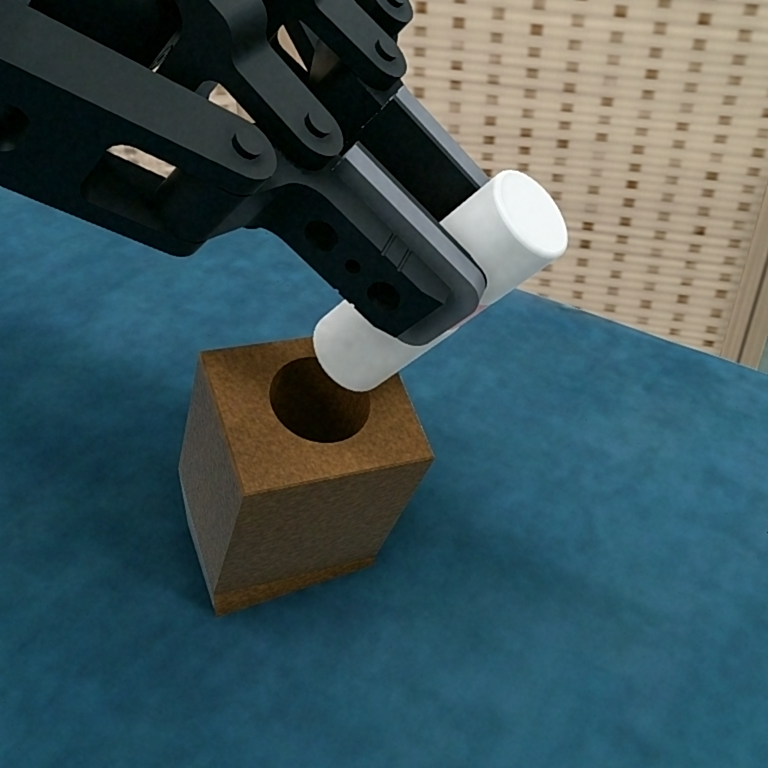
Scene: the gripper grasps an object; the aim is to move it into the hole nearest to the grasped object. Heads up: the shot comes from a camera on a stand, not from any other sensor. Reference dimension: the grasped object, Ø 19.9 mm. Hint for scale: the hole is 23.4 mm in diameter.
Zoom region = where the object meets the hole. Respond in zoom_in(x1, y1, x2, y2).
zoom_in(170, 100, 560, 490)
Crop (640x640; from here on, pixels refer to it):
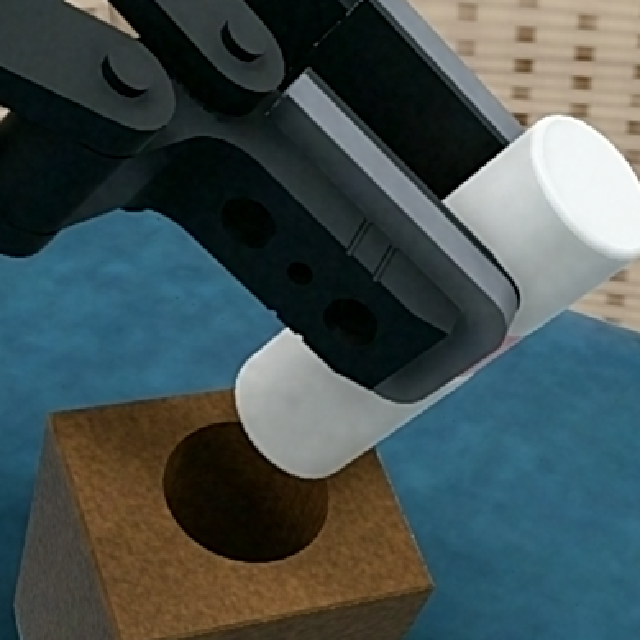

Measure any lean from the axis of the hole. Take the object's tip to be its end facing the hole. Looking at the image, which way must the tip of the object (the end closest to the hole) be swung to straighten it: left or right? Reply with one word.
right

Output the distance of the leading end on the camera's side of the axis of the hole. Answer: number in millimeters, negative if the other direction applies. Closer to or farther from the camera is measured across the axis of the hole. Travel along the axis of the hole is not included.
-11

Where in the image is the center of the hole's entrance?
[247, 490]

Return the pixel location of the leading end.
[290, 417]

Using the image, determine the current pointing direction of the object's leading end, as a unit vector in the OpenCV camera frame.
[-0.62, 0.43, 0.66]

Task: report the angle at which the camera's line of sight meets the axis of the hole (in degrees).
36°

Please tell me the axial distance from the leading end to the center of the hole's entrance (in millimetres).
4 mm

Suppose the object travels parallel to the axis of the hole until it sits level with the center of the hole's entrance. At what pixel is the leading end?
[283, 434]

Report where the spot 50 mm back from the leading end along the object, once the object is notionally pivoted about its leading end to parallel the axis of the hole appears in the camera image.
[389, 164]
